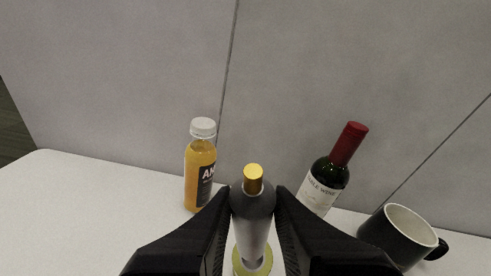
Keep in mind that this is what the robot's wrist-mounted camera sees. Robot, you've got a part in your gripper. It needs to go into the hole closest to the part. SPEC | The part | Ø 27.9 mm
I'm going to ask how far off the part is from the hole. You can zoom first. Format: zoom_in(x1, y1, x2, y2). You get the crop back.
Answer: zoom_in(190, 156, 310, 276)
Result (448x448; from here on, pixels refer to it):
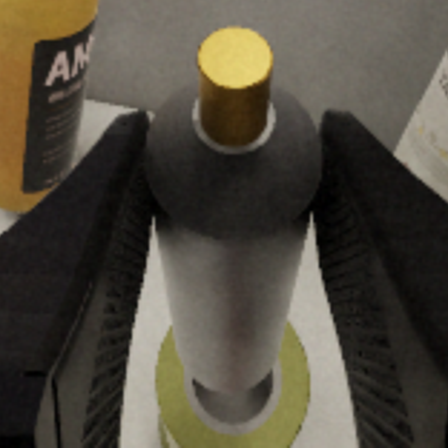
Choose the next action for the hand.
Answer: Shift the part 3.5 mm right and 6.6 mm up in the image. Then slide it straight in.
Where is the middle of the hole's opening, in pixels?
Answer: (232, 374)
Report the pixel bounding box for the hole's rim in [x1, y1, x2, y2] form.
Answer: [192, 329, 273, 424]
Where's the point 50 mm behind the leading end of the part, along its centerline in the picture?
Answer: (229, 261)
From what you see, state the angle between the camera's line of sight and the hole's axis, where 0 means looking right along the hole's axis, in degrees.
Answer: 12 degrees
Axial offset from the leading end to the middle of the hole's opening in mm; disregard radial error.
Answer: Unclear from nearly end-on: roughly 70 to 99 mm. A look from the side would help.
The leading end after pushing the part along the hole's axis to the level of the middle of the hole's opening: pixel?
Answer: (223, 397)
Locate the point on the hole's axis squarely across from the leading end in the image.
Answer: (240, 302)
